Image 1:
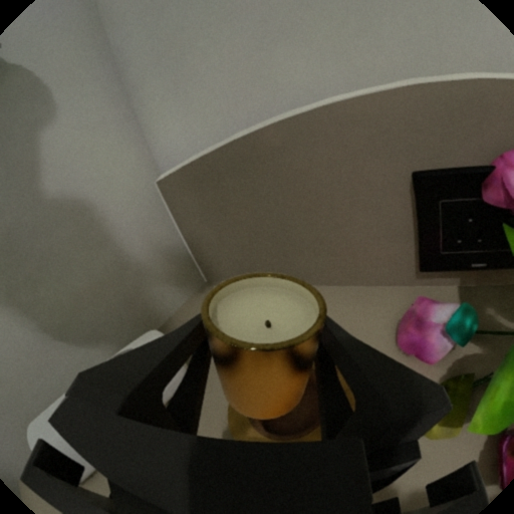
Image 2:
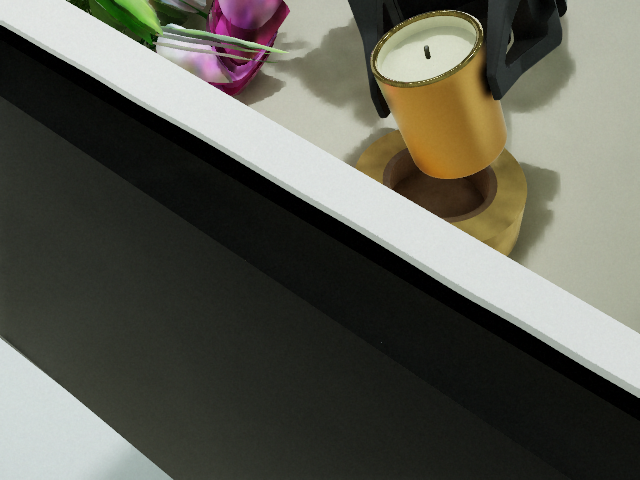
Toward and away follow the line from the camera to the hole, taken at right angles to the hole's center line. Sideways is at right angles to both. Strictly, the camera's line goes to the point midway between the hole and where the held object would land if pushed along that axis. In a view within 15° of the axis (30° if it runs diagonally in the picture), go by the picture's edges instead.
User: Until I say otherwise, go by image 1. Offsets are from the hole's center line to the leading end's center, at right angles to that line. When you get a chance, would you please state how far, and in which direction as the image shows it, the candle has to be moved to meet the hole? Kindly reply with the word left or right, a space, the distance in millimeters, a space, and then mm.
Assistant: right 7.2 mm

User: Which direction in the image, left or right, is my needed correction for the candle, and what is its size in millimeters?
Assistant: Right, 7.2 mm

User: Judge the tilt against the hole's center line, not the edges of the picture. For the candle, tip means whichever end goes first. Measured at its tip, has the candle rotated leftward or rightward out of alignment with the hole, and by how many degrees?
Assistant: Leftward, 19°

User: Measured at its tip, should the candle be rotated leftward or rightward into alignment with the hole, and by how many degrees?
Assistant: Rightward, 19°
